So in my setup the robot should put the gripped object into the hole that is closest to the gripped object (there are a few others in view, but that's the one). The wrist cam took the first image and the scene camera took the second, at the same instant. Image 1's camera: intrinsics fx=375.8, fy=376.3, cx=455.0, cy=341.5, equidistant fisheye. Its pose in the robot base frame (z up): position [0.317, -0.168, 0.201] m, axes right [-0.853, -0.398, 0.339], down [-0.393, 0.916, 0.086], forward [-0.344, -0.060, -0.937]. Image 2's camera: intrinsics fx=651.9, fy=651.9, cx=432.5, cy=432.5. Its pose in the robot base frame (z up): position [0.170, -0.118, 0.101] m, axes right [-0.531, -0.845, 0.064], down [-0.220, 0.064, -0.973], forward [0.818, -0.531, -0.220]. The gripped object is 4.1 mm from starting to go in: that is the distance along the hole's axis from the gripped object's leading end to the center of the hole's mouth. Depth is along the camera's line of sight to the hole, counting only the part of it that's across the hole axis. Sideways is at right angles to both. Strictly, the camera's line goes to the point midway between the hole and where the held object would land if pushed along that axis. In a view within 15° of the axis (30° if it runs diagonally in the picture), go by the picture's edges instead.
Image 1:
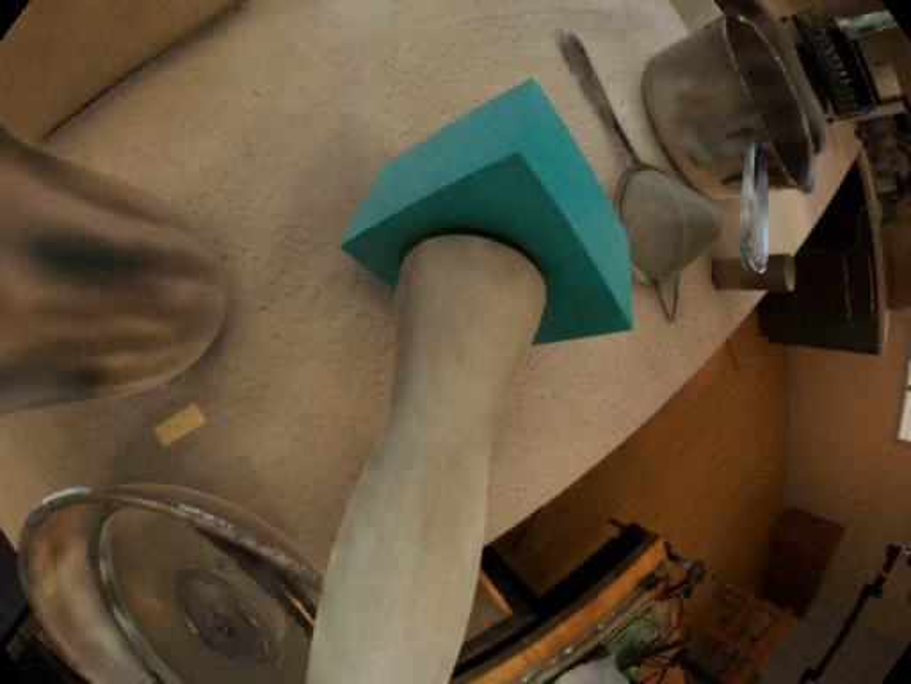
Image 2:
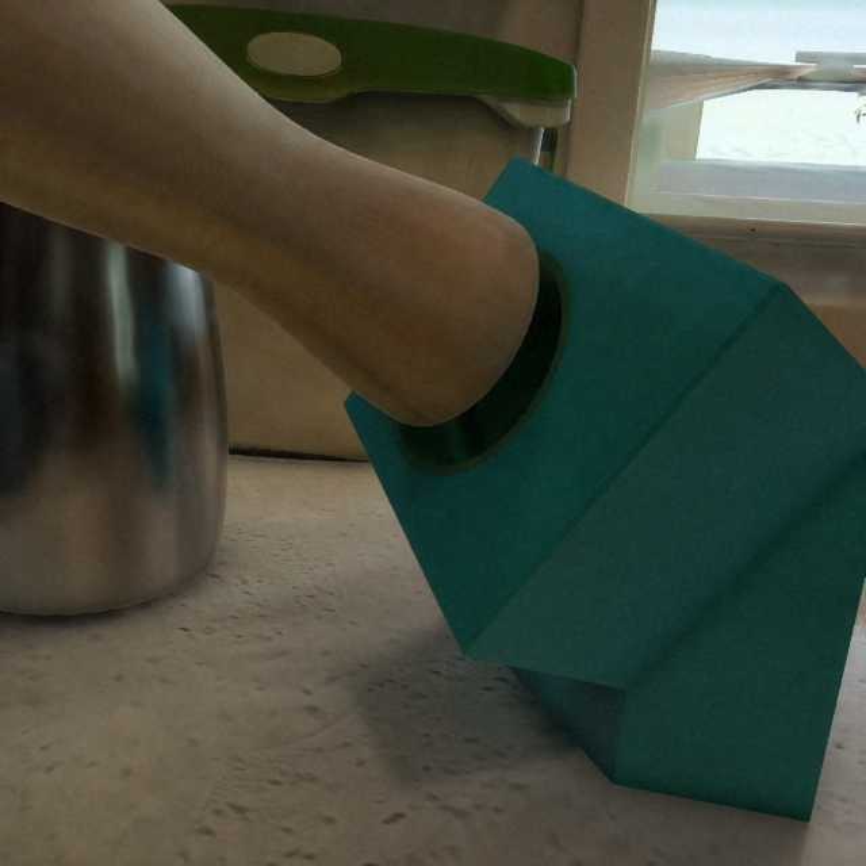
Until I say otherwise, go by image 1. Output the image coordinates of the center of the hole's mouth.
x=473, y=277
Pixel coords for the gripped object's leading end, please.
x=474, y=279
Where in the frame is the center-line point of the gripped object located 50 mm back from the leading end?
x=435, y=436
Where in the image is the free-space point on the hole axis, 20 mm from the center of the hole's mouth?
x=460, y=329
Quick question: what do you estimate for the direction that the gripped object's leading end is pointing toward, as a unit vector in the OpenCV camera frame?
[0.22, -0.87, 0.43]
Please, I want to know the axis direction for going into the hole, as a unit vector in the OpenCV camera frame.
[0.22, -0.87, 0.44]
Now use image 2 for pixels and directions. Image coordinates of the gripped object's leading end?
x=460, y=327
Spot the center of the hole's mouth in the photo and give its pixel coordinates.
x=469, y=357
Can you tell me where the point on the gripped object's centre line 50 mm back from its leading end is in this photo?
x=233, y=192
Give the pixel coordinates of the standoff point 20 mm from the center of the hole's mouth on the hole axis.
x=393, y=313
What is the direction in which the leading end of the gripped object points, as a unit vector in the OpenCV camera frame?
[0.74, 0.33, 0.58]
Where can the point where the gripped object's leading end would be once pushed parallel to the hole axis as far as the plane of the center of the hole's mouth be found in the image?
x=475, y=335
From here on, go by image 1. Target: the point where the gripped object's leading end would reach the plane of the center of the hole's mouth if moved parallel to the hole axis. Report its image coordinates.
x=477, y=269
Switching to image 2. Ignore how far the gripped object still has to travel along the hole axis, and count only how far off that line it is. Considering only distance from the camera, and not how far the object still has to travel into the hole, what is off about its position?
It is too far from the camera
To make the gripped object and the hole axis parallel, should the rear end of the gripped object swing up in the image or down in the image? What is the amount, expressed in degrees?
up, 1°
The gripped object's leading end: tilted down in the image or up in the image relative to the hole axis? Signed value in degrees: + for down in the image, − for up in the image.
-1
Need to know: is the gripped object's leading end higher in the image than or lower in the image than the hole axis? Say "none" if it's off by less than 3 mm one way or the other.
higher
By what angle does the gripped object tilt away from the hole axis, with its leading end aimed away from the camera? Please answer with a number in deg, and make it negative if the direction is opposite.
0
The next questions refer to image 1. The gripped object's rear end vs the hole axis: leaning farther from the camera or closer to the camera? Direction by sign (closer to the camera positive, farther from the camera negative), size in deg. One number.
-1
